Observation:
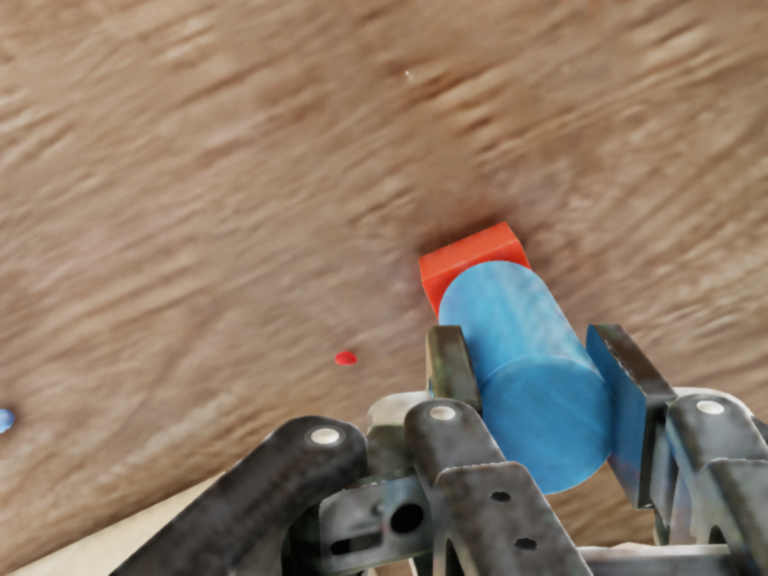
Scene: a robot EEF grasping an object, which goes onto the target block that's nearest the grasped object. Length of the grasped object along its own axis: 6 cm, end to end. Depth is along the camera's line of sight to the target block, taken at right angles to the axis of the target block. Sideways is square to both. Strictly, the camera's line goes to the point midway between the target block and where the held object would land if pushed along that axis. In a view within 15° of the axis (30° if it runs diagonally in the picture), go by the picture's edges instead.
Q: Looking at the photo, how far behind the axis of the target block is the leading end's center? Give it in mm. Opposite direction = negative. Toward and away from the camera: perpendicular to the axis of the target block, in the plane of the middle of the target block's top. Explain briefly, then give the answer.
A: Leading end at (495, 314), target block at (510, 357)
Gap along the axis ≈ 6.2 mm
Pushed straight on, it lands at (492, 307)
Its miss has a component of 53.3 px toward the viewer
Scale that way ≈ 3.55 px/mm
Offset = 53.3 / 3.55 = 15.0 mm
Answer: -15.0
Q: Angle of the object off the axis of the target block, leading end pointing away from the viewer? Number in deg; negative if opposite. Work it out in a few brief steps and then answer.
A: If it were straight, the object would be seen about 19° from end-on
It's seen about 23° from end-on
Its rear end leans 23 - 19 = 4° away from the viewer, so its leading end points toward the viewer
Answer: -4
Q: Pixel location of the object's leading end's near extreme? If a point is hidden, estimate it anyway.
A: (475, 263)
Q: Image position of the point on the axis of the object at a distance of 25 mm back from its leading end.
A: (511, 354)
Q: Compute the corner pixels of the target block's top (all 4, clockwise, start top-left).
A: (420, 282), (520, 240), (596, 428), (502, 465)
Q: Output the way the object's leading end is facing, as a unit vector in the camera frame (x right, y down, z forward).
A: [-0.01, -0.33, 0.94]
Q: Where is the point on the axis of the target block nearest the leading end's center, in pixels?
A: (513, 365)
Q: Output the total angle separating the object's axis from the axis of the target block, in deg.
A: 4
